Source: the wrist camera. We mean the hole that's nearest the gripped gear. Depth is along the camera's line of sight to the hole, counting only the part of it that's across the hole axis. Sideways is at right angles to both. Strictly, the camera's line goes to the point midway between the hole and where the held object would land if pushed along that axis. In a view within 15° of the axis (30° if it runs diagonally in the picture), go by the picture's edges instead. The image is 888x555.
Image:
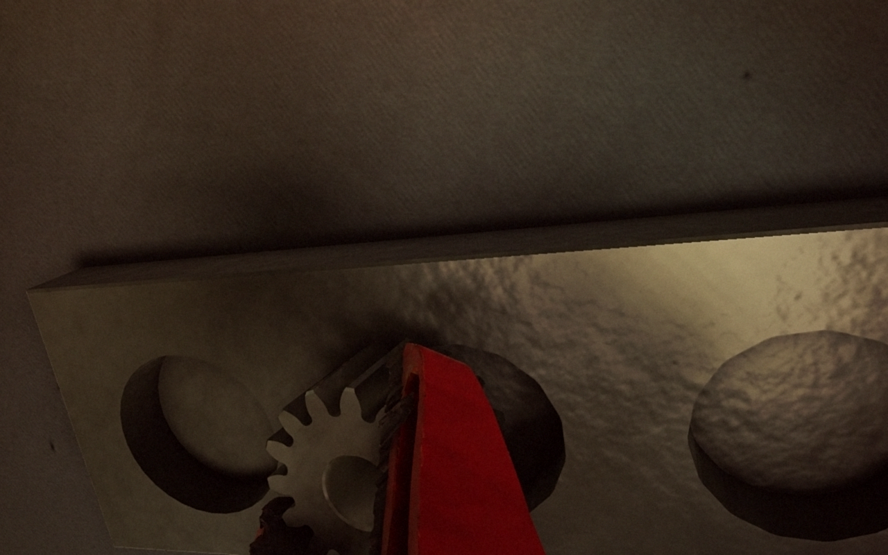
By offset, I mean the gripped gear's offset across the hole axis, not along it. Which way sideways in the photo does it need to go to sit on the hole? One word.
right
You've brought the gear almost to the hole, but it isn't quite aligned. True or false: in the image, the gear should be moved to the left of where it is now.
False
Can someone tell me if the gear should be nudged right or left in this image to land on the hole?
It should be nudged right.
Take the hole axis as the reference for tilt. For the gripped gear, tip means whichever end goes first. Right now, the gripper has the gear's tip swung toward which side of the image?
Right
